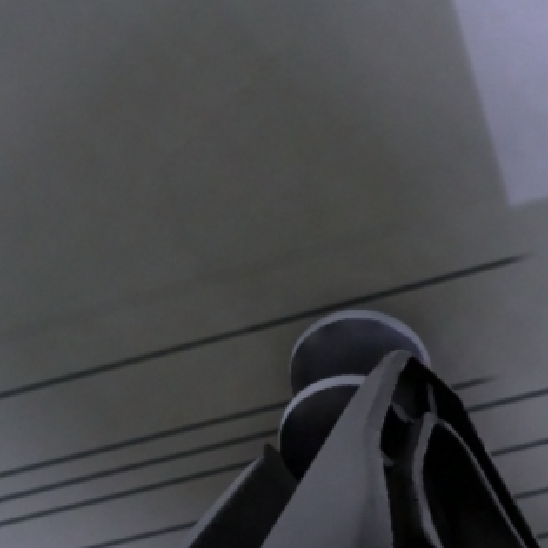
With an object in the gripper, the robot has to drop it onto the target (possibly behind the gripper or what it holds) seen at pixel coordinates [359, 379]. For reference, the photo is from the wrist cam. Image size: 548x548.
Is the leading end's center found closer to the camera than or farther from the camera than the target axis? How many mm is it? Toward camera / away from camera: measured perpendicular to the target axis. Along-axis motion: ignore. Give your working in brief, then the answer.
Leading end at [354, 432], target at [359, 379]
Gap along the axis ≈ 8.3 mm
Pushed straight on, it lands at [357, 398]
Its miss has a component of 18.9 px farther from the camera
Scale that way ≈ 5.99 px/mm
Offset = 18.9 / 5.99 = 3.2 mm
So: farther, 3.2 mm
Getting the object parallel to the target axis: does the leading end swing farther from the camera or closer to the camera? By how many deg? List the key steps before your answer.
If it were straight, the object would be seen about 35° from end-on
It's seen about 36° from end-on
Its tail end leans 36 - 35 = 1° farther from the camera, so its leading end points closer to the camera
So: farther, 1°
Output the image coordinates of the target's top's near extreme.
[365, 316]
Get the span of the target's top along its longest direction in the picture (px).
144 px
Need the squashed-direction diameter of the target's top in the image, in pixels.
120 px
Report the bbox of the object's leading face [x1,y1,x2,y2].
[281, 371, 426, 489]
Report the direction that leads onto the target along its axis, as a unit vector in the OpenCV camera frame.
[0.03, -0.58, 0.82]
